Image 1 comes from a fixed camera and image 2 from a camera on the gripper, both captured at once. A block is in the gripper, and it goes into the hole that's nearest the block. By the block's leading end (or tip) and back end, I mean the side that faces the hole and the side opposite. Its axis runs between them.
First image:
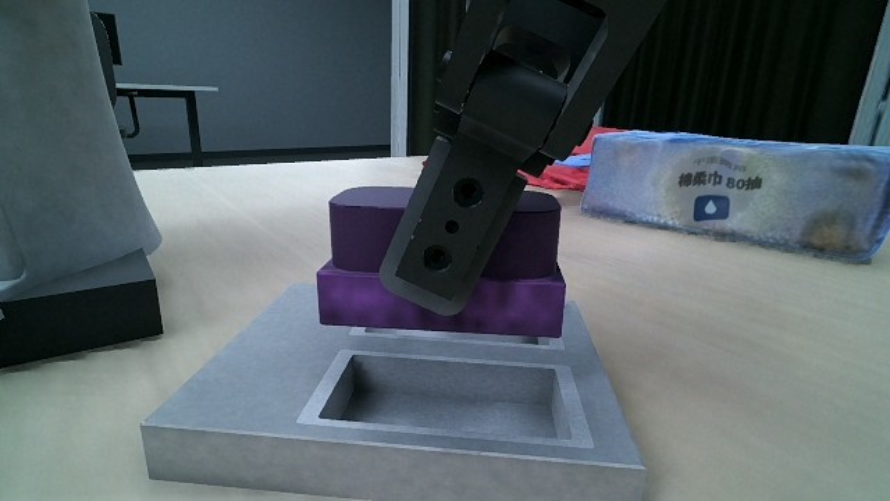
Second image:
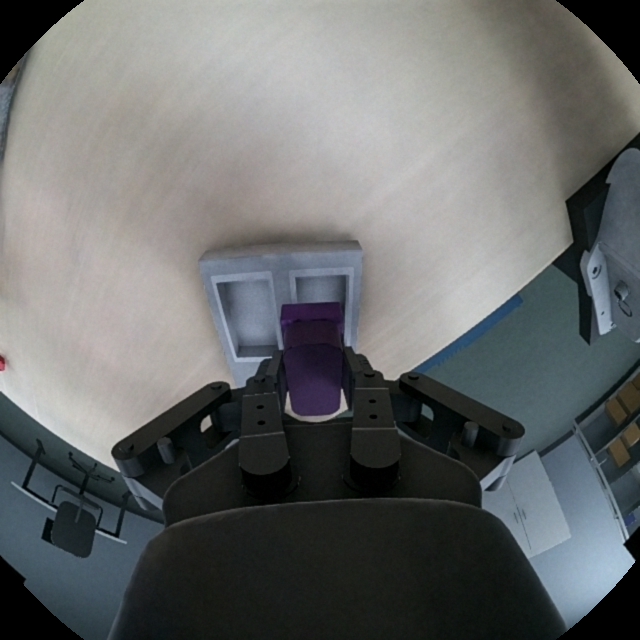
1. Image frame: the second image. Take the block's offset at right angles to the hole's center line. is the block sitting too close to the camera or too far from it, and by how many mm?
too far from the camera, 2.5 mm
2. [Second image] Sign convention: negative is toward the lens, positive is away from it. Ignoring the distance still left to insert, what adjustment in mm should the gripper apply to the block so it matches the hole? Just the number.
-2.5
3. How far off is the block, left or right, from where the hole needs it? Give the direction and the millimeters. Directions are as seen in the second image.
7.6 mm left
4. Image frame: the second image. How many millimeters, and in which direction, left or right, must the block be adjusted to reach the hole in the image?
7.6 mm, right
